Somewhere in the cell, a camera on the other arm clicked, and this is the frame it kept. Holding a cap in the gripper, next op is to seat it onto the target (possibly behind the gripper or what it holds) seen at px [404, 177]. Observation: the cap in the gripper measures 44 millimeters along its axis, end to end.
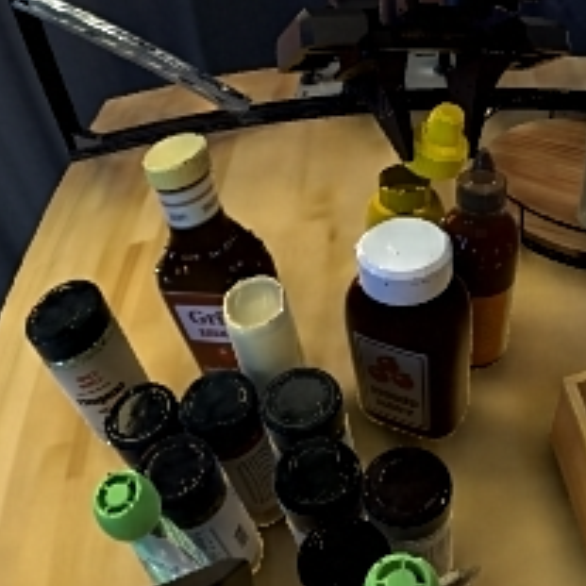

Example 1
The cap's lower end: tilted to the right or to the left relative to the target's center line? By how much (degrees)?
left, 15°
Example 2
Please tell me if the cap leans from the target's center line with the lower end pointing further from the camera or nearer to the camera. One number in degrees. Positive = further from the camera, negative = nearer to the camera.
4
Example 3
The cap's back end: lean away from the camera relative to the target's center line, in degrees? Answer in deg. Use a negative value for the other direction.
-4
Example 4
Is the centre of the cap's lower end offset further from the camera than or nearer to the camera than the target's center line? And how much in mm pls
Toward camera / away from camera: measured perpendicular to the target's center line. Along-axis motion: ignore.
Hard to tell from this view: somewhere between 4 mm further and 18 mm further. I'd look again from closer, or from another side.
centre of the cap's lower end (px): (432, 161)
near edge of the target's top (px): (404, 192)
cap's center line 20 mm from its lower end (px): (440, 138)
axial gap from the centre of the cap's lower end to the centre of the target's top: 7 mm
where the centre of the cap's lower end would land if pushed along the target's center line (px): (432, 169)
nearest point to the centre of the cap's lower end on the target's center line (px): (404, 169)
